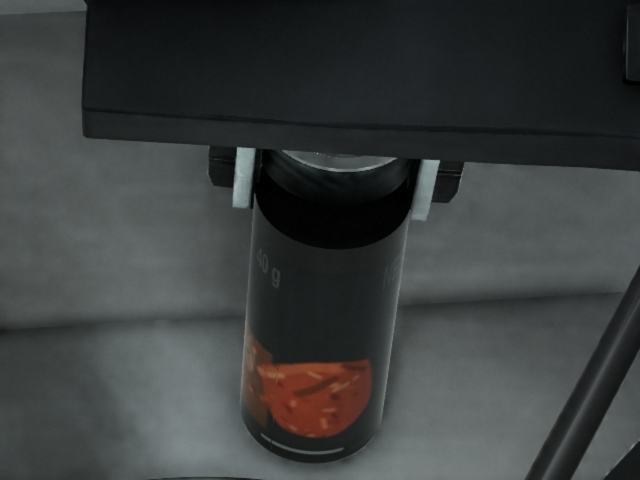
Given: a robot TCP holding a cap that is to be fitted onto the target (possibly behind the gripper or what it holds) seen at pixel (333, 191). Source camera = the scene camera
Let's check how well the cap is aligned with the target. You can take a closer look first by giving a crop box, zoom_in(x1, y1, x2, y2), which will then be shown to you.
zoom_in(180, 50, 460, 330)
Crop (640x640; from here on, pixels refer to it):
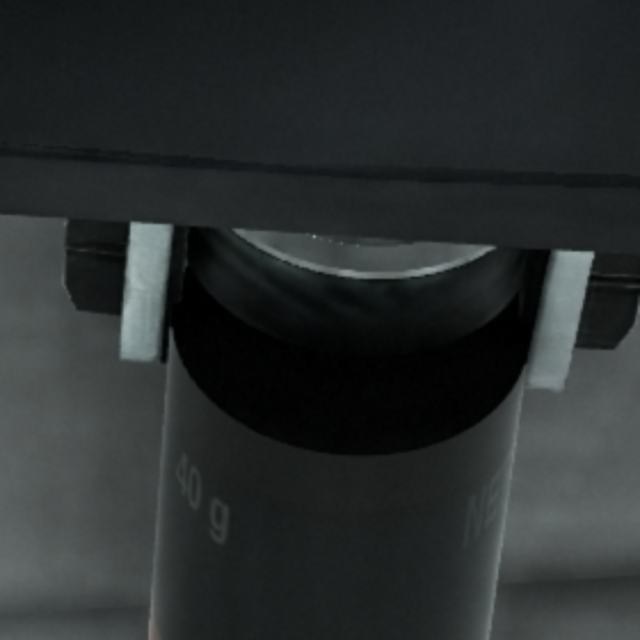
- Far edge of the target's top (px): (363, 196)
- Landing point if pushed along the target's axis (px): (353, 249)
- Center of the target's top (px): (350, 323)
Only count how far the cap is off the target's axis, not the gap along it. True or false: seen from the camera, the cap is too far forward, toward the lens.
False
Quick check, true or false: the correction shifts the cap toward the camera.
True
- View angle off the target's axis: 44.0°
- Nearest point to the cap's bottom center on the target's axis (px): (352, 301)
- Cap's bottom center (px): (355, 227)
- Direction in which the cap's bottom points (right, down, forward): [-0.08, 0.68, 0.73]
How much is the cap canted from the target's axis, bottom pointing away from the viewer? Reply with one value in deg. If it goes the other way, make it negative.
-0.5
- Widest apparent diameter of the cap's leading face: 358 px
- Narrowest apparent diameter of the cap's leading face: 250 px
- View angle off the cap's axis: 45.5°
